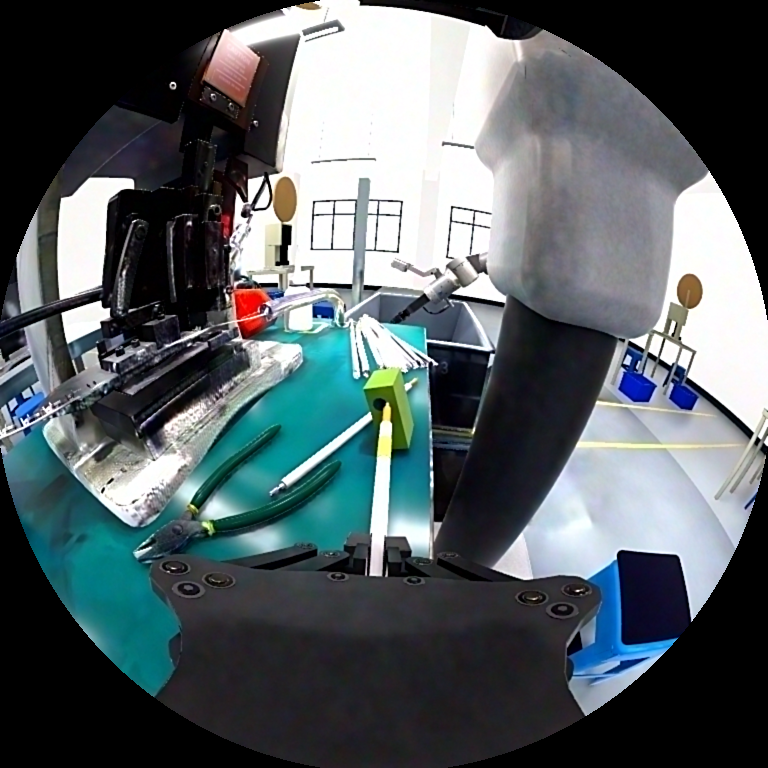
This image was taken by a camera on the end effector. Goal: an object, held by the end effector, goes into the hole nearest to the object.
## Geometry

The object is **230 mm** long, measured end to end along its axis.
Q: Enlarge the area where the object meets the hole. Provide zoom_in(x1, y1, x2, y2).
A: zoom_in(350, 360, 450, 460)
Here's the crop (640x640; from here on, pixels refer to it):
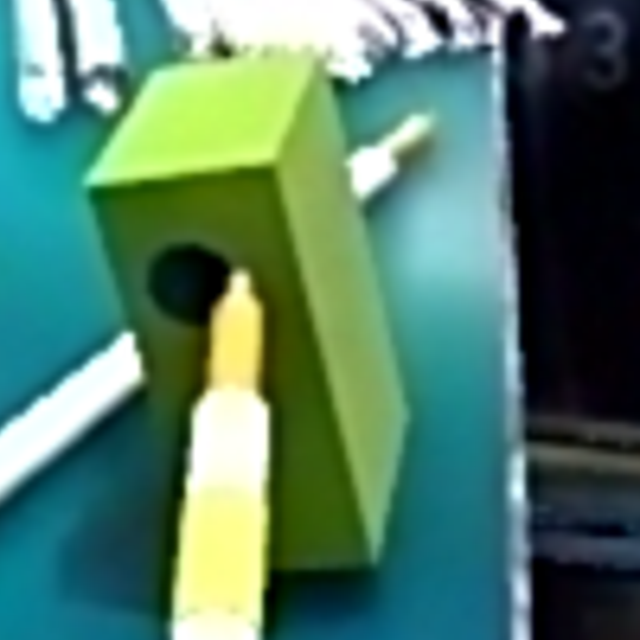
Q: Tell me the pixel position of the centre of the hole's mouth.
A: [192, 285]
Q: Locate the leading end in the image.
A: [240, 280]
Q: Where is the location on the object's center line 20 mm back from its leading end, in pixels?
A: [232, 385]
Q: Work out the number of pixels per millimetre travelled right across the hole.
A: 8.5
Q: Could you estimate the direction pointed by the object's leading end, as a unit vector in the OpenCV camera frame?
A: [0.05, -0.49, 0.87]
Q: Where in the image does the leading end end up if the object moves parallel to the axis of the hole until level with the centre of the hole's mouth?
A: [244, 268]
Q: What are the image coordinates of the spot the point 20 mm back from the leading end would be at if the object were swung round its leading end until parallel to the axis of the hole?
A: [201, 375]
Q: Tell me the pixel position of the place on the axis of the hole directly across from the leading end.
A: [187, 297]
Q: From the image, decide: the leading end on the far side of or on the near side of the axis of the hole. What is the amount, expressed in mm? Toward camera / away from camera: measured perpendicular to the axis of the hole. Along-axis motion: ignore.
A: 5 mm to the near side
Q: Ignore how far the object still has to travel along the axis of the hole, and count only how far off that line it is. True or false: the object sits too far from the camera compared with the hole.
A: False
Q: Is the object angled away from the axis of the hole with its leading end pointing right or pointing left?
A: left
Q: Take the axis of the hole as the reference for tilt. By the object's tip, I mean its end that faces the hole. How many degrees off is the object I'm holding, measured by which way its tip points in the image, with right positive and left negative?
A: -10°
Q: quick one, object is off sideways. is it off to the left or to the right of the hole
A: to the right
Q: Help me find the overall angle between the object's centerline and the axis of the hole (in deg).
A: 10
